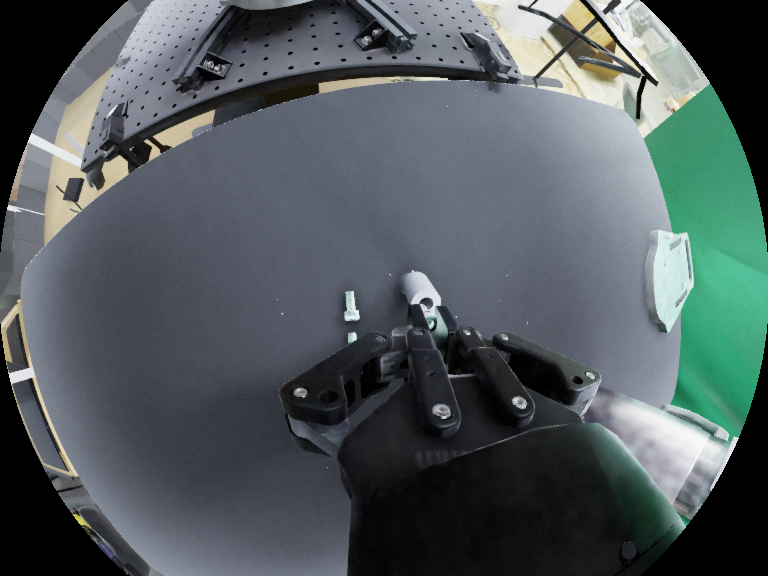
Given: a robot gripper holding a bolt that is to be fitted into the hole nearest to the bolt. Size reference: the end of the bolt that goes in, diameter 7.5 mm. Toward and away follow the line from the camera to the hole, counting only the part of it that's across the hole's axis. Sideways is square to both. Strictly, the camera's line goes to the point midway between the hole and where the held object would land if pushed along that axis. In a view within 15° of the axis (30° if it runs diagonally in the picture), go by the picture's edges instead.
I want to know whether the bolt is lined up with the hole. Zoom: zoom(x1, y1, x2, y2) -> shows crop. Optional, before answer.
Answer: zoom(360, 260, 460, 360)
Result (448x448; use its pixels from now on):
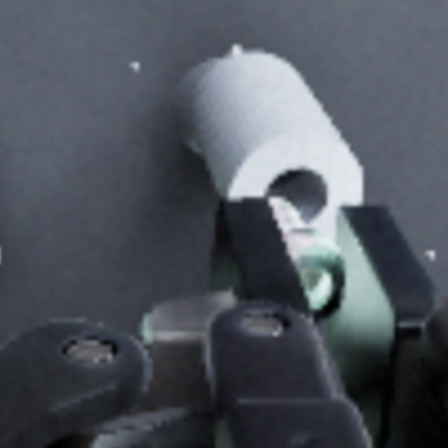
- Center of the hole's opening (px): [296, 197]
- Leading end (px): [272, 220]
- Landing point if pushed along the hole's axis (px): [268, 210]
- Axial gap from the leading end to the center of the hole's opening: 3 mm
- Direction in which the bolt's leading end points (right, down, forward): [-0.08, -0.32, 0.94]
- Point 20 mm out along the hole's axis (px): [330, 261]

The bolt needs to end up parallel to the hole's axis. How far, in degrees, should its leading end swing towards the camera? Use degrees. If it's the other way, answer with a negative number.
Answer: +5
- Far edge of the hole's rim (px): [309, 223]
